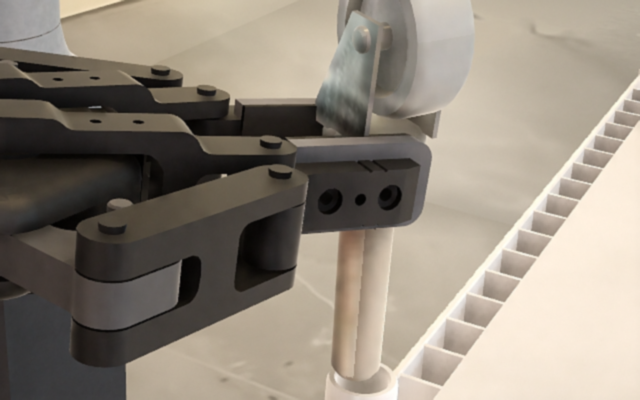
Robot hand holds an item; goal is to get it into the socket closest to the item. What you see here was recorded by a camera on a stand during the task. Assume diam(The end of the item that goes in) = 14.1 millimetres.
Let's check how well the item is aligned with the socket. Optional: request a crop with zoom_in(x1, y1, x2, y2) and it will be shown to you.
zoom_in(210, 130, 480, 400)
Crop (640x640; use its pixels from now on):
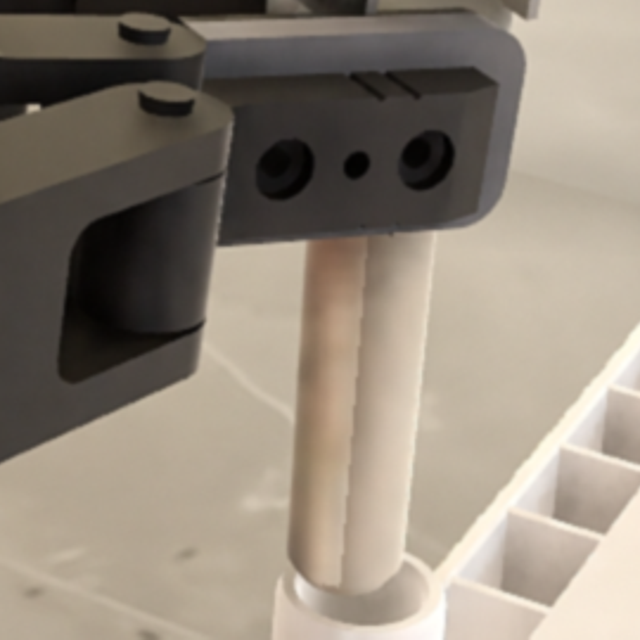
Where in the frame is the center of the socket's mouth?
(362, 586)
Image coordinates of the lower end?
(341, 571)
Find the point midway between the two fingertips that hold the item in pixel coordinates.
(369, 71)
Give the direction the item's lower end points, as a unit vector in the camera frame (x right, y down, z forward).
[-0.06, 0.90, 0.42]
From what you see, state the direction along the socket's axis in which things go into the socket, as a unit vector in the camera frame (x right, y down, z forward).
[-0.06, 0.90, 0.43]
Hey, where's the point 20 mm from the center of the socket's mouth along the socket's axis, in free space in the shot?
(374, 441)
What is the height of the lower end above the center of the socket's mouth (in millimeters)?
3.1
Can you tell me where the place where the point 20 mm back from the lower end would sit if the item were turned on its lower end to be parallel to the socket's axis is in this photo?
(353, 425)
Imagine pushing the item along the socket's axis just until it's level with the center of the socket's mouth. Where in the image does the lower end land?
(339, 593)
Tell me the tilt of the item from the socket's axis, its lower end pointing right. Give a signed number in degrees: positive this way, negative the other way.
0
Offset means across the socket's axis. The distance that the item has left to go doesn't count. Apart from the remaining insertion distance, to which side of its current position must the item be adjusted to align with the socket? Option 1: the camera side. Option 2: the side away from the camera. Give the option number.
2
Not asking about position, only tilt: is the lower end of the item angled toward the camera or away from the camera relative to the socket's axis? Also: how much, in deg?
1° toward
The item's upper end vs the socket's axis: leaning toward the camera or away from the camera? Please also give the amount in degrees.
1° away
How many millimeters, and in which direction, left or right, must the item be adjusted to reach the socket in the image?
2.6 mm, right
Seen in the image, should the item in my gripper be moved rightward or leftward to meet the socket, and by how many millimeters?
Rightward, 2.6 mm
